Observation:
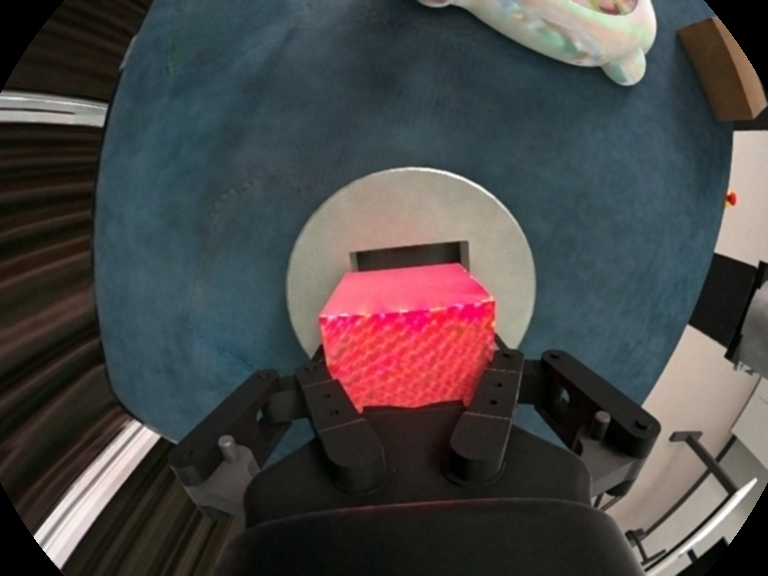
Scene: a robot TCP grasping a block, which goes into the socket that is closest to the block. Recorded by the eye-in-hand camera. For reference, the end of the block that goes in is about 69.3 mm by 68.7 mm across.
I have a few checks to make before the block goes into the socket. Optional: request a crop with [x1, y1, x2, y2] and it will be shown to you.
[250, 140, 530, 420]
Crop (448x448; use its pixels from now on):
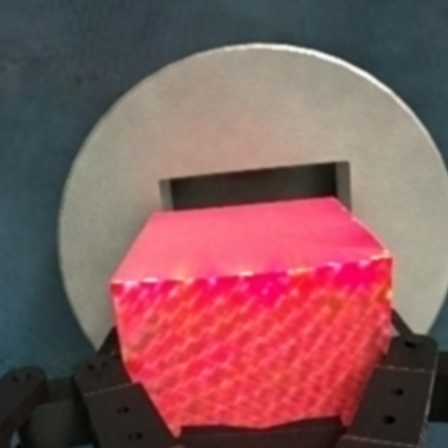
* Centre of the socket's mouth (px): (261, 262)
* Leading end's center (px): (250, 291)
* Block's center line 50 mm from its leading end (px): (254, 356)
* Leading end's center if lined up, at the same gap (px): (261, 263)
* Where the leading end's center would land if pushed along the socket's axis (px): (250, 290)

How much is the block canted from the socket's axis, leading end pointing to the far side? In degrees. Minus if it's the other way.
+1.6

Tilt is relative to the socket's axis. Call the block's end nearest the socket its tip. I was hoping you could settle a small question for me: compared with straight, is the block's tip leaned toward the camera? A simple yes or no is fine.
No

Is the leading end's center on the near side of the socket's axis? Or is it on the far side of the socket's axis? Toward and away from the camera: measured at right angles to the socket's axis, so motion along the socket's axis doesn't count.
Far side

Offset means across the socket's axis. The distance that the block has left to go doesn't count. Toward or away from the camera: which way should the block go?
Toward the camera
